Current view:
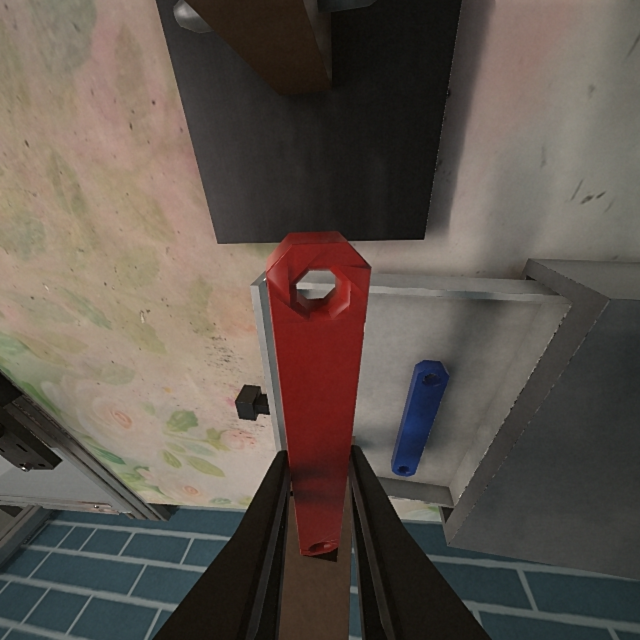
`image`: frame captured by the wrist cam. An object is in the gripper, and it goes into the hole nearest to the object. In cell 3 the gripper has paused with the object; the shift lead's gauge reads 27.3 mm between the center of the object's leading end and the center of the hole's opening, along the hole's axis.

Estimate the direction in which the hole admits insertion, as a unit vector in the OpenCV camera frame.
[0.01, 0.86, 0.51]
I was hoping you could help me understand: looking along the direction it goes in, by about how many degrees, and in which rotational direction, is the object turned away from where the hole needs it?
18° counterclockwise
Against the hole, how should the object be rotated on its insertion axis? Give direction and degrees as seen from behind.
Clockwise 18°
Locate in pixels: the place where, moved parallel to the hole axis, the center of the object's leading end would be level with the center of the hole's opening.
[319, 561]
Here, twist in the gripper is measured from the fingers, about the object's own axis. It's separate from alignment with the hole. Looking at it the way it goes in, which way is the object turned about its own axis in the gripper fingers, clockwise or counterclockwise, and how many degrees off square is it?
8° counterclockwise
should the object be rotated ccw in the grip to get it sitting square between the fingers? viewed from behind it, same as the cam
no
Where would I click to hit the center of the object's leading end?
[318, 542]
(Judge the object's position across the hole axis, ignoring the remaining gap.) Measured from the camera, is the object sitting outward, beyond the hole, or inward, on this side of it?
Inward
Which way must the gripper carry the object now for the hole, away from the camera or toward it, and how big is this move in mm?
Away from the camera, 6.4 mm.
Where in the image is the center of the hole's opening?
[320, 547]
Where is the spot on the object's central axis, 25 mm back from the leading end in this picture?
[318, 523]
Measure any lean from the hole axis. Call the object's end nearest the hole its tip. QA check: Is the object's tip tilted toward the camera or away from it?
The tip is tilted 2° away from the camera.
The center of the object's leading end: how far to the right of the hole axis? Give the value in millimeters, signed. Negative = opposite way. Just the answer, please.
-0.7
